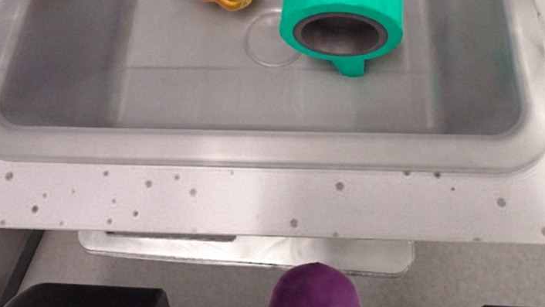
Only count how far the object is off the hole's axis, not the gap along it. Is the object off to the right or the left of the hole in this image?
The left
